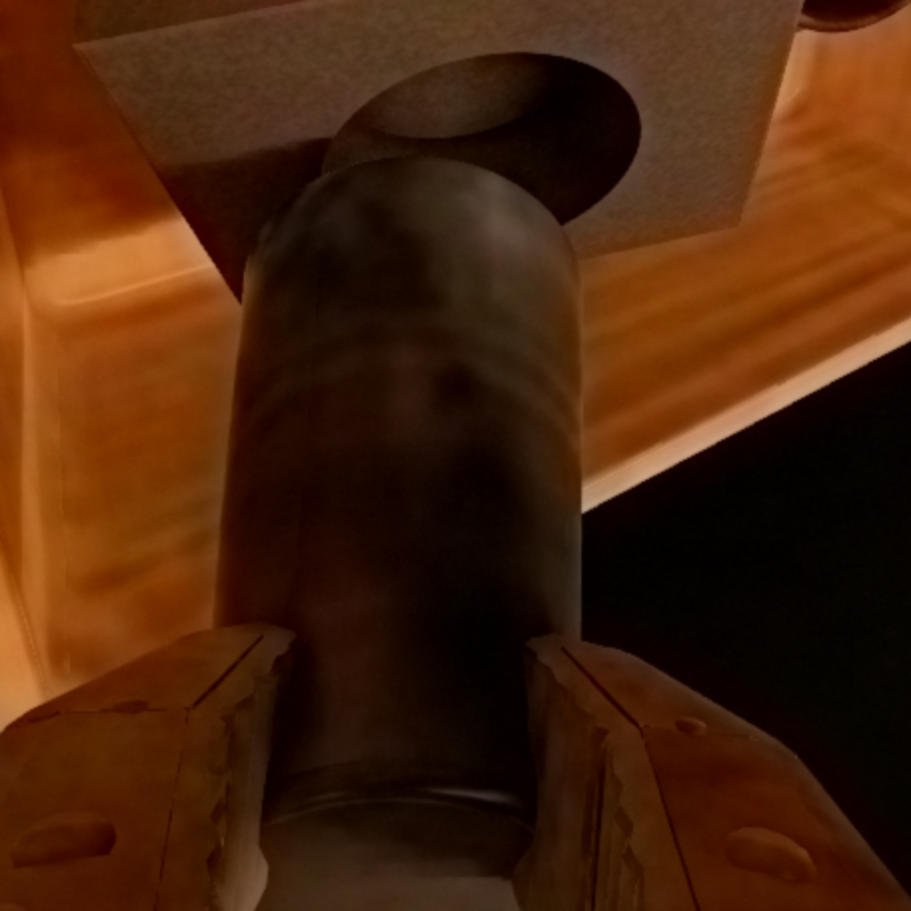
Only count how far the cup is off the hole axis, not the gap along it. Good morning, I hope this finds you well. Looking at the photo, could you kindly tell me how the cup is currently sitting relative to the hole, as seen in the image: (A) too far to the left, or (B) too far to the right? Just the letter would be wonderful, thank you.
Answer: A
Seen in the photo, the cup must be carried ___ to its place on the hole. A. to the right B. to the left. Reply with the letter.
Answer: A
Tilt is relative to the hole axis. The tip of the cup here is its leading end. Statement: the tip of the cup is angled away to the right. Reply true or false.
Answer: true
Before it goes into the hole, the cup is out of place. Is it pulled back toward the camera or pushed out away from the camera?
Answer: Pushed out
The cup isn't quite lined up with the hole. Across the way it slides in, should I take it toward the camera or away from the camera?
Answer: toward
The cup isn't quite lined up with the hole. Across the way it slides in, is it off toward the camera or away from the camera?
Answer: away
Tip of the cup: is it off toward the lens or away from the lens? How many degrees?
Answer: Away from the lens, 22.8°
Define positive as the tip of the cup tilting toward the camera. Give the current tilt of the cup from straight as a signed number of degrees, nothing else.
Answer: -22.8
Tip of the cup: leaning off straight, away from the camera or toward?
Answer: Away
